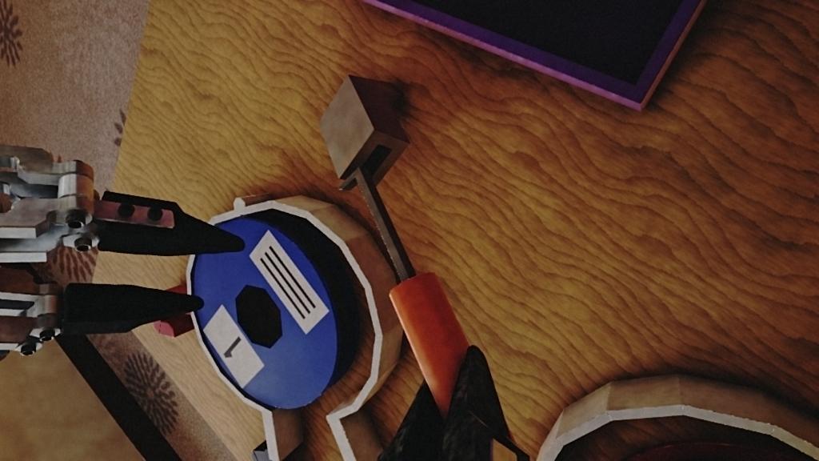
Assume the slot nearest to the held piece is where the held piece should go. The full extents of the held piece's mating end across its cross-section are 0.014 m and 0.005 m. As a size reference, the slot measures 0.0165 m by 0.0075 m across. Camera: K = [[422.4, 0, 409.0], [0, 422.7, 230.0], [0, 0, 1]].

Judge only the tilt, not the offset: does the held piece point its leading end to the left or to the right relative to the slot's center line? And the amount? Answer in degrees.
2 degrees left
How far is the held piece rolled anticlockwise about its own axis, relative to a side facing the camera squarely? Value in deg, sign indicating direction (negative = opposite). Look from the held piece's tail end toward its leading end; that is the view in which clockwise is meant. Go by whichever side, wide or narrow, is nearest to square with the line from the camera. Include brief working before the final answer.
Across its leading end, its midline runs from (341, 187) to (363, 167)
Square to the camera, that would run from (335, 184) to (368, 170)
So it's rolled about 36° anticlockwise
Answer: 36
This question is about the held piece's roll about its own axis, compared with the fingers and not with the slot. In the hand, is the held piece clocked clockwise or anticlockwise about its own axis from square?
clockwise
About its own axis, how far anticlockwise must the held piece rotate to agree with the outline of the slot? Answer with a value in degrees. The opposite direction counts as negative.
6
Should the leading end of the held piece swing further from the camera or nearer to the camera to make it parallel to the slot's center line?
further
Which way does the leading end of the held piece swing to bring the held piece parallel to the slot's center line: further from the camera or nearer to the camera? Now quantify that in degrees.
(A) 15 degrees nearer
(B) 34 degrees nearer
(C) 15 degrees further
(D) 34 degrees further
C
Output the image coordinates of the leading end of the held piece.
(352, 177)
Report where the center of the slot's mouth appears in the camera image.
(374, 161)
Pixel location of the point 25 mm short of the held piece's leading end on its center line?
(375, 230)
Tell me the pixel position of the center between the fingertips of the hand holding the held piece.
(458, 355)
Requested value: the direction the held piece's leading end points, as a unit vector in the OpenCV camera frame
[-0.41, -0.85, 0.33]
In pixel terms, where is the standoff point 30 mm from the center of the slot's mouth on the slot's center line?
(398, 214)
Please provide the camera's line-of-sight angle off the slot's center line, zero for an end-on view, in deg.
46
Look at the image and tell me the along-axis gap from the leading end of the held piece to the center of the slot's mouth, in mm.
5.5
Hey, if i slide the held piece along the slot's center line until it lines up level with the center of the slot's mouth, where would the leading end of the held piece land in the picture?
(348, 168)
